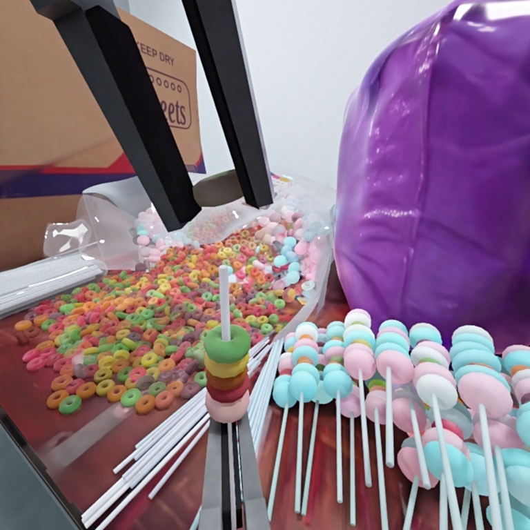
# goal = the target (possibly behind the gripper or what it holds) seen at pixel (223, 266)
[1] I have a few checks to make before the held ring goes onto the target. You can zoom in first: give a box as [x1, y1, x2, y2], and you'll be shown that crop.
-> [160, 180, 300, 320]
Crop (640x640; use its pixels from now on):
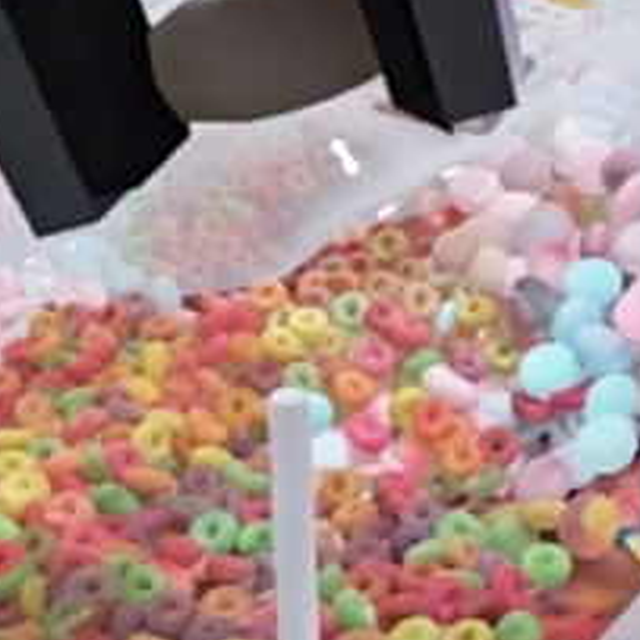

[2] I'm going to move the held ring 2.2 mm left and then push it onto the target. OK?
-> No. Tilt the held ring's top 17 degrees right, pivoting on its bottom. Then make that move, and slide it straight on.
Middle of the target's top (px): [288, 395]
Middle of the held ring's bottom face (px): [305, 91]
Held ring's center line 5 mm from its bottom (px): [279, 18]
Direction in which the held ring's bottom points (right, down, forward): [0.28, 0.86, 0.44]
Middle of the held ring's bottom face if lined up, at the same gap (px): [272, 91]
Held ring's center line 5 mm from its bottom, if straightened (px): [302, 14]
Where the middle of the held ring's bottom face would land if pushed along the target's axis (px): [318, 394]
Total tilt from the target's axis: 17 degrees
